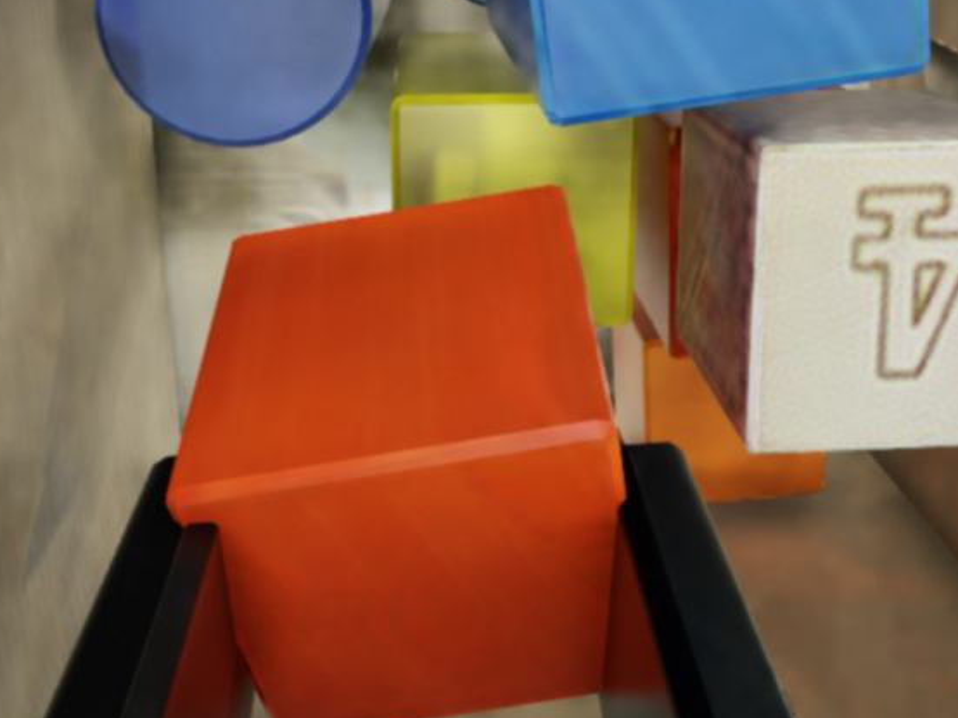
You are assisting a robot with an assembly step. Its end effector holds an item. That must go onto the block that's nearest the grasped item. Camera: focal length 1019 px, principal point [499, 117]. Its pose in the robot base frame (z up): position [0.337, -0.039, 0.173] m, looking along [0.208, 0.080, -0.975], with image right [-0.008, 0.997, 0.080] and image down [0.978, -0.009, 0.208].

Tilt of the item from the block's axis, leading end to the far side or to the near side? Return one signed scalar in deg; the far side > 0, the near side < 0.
-18

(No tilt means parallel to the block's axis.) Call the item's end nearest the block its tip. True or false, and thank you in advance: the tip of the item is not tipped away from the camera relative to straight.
True
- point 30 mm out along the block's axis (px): [550, 325]
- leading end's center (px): [427, 330]

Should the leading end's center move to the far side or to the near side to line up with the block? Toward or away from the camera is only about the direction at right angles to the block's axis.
near side
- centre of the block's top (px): [516, 217]

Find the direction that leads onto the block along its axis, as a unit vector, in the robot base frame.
[0.00, 0.00, -1.00]

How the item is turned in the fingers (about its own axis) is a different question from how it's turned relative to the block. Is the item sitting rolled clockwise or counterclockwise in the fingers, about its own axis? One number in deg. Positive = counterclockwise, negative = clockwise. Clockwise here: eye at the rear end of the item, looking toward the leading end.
10
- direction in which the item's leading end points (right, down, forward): [-0.07, -0.50, 0.86]
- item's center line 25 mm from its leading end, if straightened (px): [431, 483]

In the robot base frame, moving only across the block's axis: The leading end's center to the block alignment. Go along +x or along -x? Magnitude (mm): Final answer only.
-x, 3.4 mm
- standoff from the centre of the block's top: 22.6 mm

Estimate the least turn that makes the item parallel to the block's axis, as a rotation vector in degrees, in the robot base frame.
[0, -18, 0]
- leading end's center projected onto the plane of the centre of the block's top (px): [424, 248]

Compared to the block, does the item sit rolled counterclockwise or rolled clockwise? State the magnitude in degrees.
counterclockwise, 11°

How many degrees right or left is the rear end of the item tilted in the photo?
3° left.
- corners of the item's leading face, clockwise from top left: [228, 232], [563, 177], [597, 415], [311, 461]
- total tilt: 18°
